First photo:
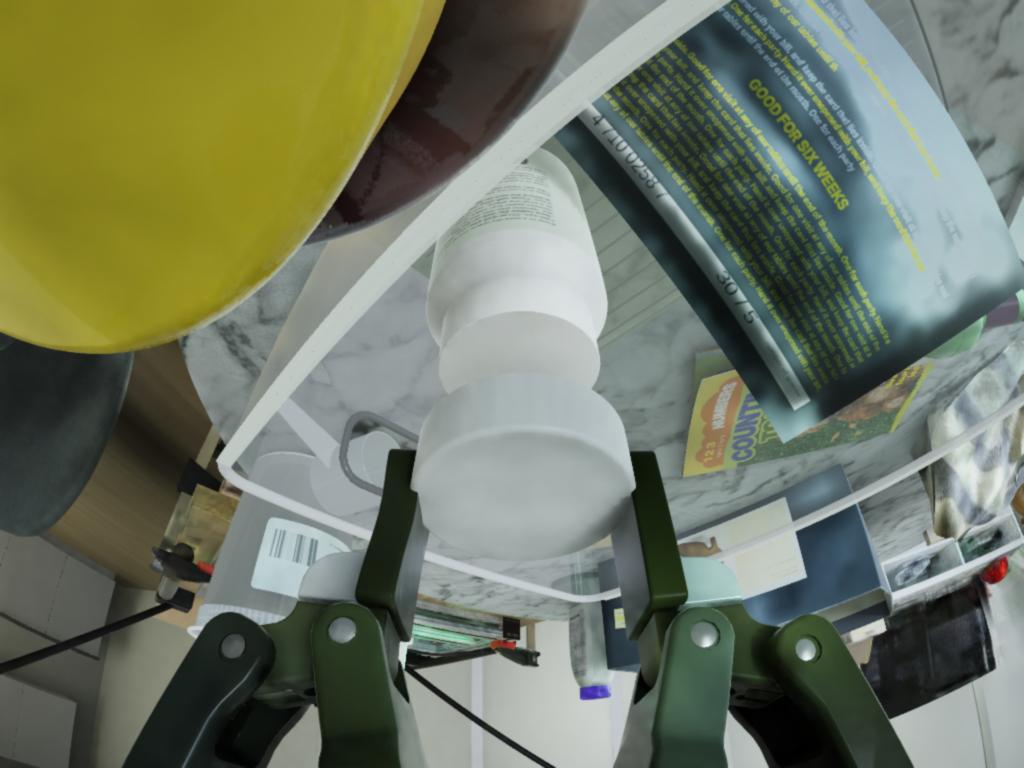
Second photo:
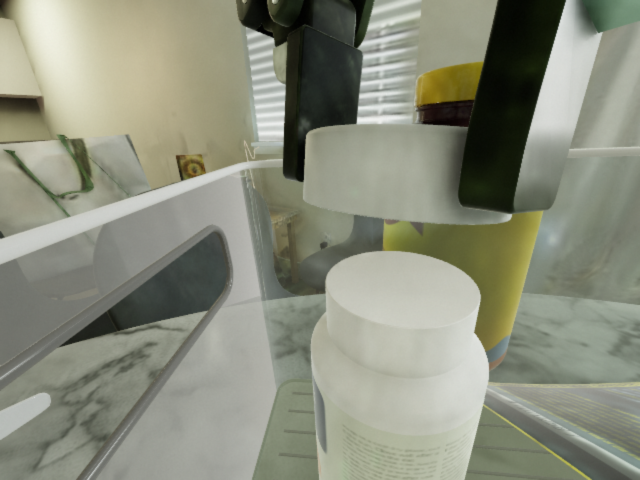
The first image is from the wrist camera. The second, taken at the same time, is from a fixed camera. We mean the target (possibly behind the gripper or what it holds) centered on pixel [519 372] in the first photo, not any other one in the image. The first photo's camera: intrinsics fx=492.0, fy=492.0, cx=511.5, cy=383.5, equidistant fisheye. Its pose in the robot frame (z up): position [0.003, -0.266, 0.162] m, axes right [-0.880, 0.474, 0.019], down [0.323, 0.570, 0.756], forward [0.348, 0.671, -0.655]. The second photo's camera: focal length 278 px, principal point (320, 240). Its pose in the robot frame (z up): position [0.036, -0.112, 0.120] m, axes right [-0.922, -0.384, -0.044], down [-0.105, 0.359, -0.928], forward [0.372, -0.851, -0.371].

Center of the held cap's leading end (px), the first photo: (522, 452)
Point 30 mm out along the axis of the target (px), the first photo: (523, 476)
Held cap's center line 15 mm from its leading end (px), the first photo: (523, 505)
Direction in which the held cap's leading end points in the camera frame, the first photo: [0.01, -0.64, 0.77]
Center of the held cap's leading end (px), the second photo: (397, 205)
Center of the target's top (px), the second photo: (397, 280)
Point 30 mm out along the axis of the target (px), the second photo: (405, 171)
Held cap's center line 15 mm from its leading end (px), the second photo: (406, 141)
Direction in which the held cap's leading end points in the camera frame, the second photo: [-0.06, 0.96, 0.26]
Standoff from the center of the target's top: 22 mm
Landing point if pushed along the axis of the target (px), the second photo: (393, 283)
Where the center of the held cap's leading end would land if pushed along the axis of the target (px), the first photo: (519, 378)

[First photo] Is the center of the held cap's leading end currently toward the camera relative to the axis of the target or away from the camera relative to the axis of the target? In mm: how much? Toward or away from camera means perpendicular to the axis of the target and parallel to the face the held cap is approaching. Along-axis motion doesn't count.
Away, 2 mm

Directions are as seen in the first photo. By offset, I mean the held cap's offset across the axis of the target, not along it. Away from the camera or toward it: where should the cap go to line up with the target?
Toward it

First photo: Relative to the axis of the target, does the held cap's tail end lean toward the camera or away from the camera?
Toward

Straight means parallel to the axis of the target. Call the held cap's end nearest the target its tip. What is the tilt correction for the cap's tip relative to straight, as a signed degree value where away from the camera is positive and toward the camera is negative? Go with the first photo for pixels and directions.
-9°

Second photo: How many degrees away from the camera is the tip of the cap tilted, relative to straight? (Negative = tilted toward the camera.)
-8°

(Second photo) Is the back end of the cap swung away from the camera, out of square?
Yes
